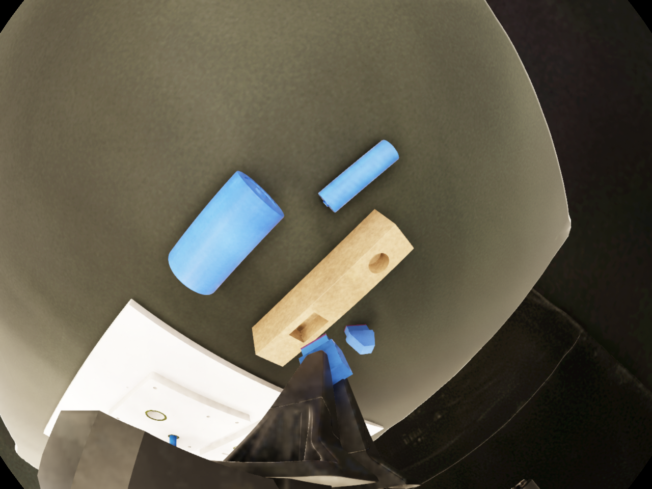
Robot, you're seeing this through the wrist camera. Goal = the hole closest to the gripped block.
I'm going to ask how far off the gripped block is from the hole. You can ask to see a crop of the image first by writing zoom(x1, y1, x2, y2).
zoom(250, 270, 350, 370)
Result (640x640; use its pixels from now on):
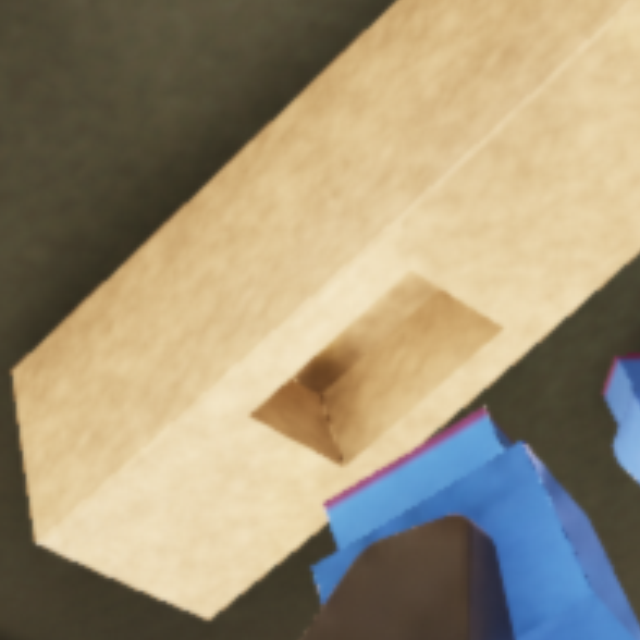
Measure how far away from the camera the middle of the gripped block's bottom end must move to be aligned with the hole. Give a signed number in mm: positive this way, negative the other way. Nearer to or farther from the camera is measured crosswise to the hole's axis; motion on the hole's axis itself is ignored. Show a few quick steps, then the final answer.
Leading end at (425, 480), hole at (376, 373)
Gap along the axis ≈ 16.8 mm
Pushed straight in, it lands at (377, 357)
Its miss has a component of 14.5 px towards the camera
Scale that way ≈ 7.08 px/mm
Offset = 14.5 / 7.08 = 2.0 mm
Answer: +2.0
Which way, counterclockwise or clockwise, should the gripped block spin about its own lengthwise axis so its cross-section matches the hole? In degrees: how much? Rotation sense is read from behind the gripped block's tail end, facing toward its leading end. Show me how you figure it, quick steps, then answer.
Across its leading end, its midline runs from (346, 526) to (504, 431)
Matched to the hole, that would run from (360, 537) to (491, 419)
So it's rolled about 14° clockwise
Answer: 14° counterclockwise
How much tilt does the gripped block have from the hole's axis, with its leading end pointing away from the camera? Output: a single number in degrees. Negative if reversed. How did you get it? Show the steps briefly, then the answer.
If it were straight, the gripped block would be seen about 50° from end-on
It's seen about 45° from end-on
Its tail end leans 50 - 45 = 5° towards the camera, so its leading end points away from the camera
Answer: +5
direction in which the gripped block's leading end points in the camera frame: [-0.28, -0.36, 0.89]
